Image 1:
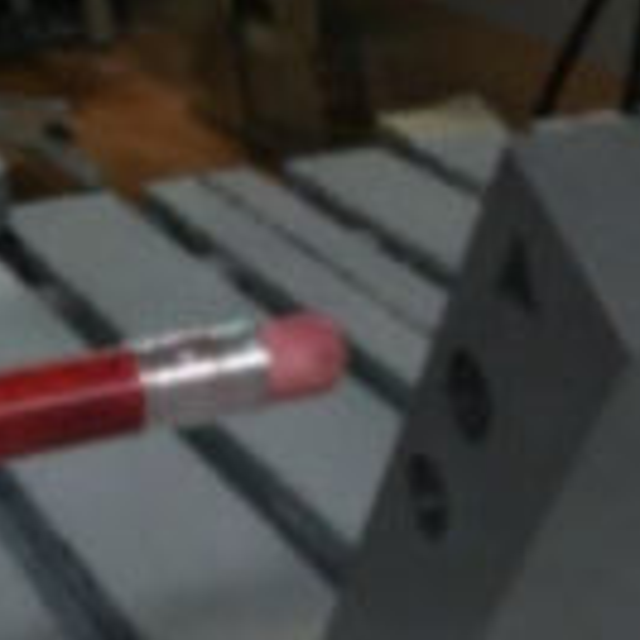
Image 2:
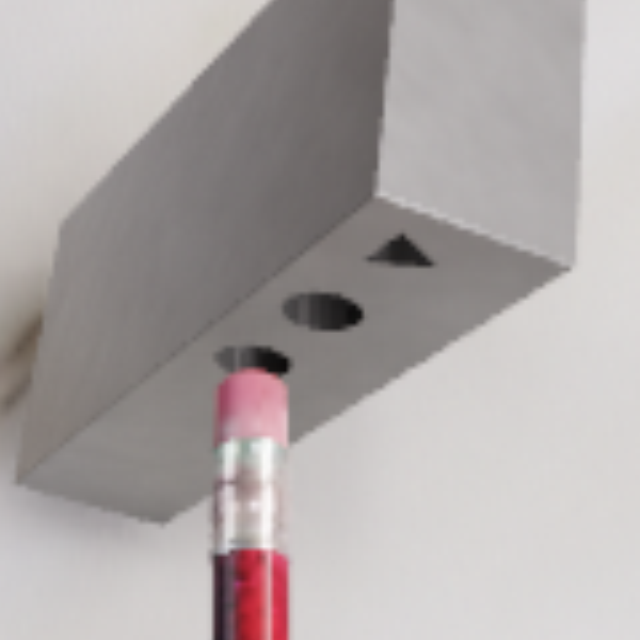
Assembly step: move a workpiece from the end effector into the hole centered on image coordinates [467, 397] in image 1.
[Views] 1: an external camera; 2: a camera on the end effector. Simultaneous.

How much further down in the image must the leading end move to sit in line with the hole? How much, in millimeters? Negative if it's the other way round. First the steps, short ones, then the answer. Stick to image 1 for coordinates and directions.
Leading end at (329, 351), hole at (467, 397)
Gap along the axis ≈ 10.8 mm
Pushed straight in, it lands at (437, 331)
Its miss has a component of 71.1 px up in the image
Scale that way ≈ 10.97 px/mm
Offset = 71.1 / 10.97 = 6.5 mm
Answer: 6.5
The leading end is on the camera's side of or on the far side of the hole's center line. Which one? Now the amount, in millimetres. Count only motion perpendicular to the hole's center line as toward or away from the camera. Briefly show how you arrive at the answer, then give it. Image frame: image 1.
Image 1: leading end at (329, 351), hole at (467, 397)
Image 2: leading end at (251, 383), hole at (322, 311)
Let g be the gap along the axis, d the offset away from image 1's camera, and s the offset downward in image 1
s ≈ -6.5 mm
In image 1 it looks 11.2 mm out along the axis: 0.9 g + 0.44 d + 0.01 s = 11.2
In image 2 it looks -6.3 mm across the axis (right is positive): -0.87 d + 0.49 s = -6.3
Solving: g = 10.8 mm, d = 3.6 mm
Answer: Far side, 3.6 mm
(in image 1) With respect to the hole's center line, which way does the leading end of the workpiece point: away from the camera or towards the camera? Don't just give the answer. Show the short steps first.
Leading end at (329, 351)
20 mm back along its center line: (120, 392)
If it were straight, that would be at (111, 391)
The difference has a component of 6.9 px towards the camera
At about 2.91 px/mm, that's 6.9 / 2.91 = 2.4 mm
Its tail end leans asin(2.4 / 20) = 7° that way, so its leading end points away from the camera
Answer: Away
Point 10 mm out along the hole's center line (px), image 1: (367, 418)
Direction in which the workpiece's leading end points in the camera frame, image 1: [0.84, -0.21, 0.50]
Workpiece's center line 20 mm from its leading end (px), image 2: (251, 569)
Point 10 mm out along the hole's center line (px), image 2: (313, 397)
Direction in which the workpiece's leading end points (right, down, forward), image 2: [-0.01, -0.86, 0.50]
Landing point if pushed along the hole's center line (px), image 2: (263, 288)
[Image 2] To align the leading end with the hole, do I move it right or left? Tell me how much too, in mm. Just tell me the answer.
Right, 6.4 mm
